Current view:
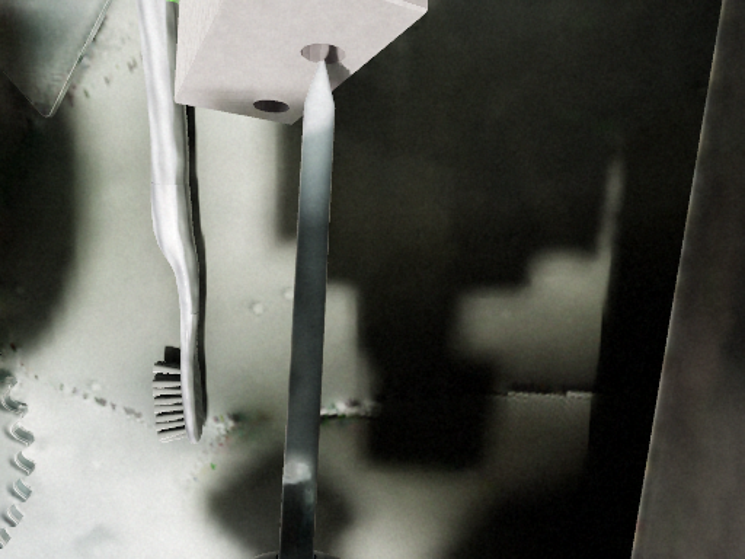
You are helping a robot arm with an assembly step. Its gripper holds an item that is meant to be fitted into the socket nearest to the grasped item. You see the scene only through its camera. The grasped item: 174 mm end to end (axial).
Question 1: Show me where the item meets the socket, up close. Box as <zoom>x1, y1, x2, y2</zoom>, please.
<zoom>180, 10, 430, 260</zoom>
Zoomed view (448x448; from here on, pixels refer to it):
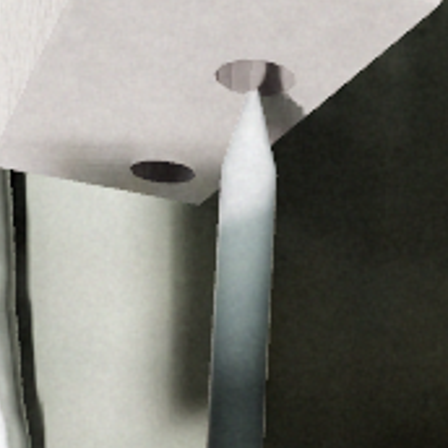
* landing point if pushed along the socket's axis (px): (254, 61)
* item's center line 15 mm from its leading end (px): (246, 241)
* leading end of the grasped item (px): (253, 93)
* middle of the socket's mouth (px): (255, 78)
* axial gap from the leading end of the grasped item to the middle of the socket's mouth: 3.1 mm
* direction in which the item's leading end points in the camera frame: [0.03, -0.98, 0.18]
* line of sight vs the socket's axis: 65°
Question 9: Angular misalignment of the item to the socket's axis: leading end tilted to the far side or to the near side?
far side
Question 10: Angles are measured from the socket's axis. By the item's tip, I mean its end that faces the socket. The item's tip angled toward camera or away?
away
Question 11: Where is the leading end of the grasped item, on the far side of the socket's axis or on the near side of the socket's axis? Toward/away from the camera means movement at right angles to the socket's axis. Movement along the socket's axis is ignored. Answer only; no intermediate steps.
near side
